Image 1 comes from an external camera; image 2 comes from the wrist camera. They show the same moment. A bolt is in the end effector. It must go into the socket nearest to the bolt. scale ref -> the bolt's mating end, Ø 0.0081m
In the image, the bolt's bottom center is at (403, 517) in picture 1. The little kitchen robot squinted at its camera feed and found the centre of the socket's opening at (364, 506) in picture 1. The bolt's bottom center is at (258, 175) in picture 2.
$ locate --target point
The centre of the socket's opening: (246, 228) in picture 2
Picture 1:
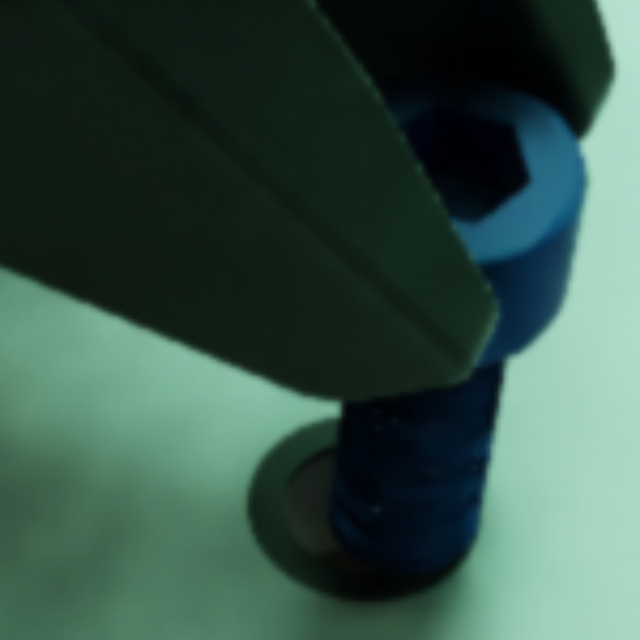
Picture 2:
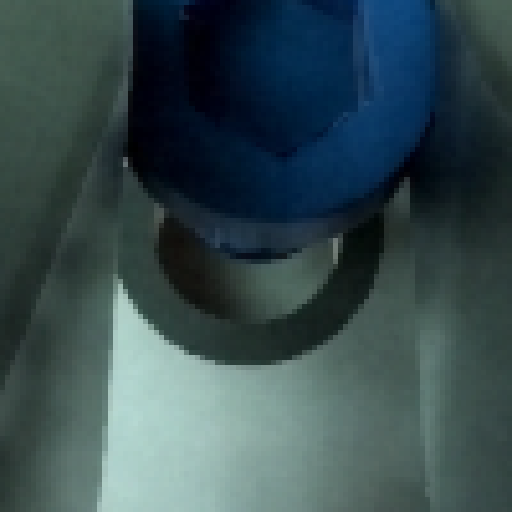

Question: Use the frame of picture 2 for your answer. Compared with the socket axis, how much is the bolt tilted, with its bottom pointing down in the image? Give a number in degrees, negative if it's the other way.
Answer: 1
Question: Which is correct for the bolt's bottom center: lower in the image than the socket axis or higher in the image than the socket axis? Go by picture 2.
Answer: higher
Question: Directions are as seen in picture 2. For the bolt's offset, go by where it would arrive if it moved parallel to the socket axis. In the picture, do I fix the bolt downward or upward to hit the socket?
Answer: Fix it downward in the picture.
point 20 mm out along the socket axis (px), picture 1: (389, 263)
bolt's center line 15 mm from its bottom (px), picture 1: (428, 341)
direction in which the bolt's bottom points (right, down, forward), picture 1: [-0.05, 0.62, 0.78]
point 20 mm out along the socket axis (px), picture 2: (252, 166)
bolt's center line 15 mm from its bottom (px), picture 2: (266, 118)
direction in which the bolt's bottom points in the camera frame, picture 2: [0.02, 0.27, 0.96]
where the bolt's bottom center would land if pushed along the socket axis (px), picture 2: (258, 178)
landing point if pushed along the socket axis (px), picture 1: (401, 527)
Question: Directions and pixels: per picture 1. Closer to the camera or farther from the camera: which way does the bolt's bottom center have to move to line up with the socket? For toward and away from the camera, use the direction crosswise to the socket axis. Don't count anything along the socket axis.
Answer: farther
